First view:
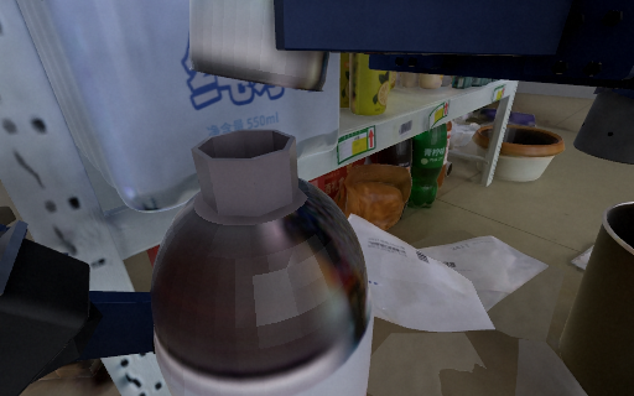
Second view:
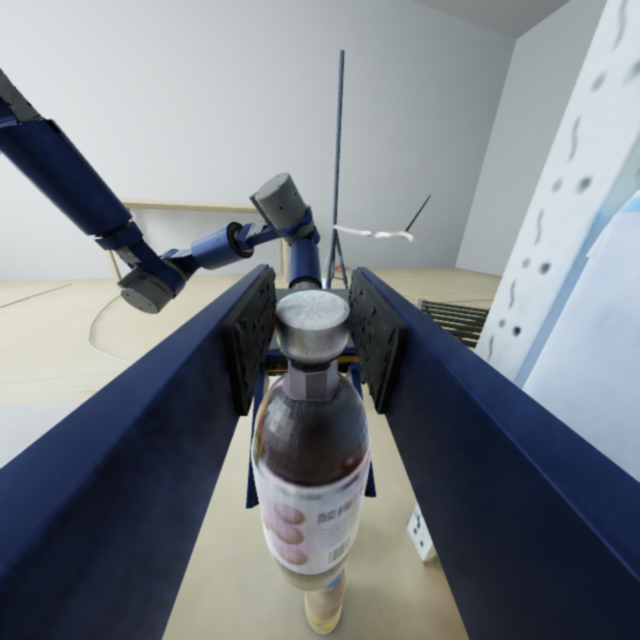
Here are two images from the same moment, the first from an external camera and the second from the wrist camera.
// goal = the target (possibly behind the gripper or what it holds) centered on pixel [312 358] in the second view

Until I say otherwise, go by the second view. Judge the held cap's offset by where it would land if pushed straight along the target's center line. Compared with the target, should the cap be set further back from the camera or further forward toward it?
Further back

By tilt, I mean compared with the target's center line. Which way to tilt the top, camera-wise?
Away from the camera.

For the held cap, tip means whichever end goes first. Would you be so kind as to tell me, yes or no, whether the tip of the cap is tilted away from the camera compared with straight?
Yes

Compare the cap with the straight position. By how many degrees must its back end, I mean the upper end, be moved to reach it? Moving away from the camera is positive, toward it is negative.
+12.5°
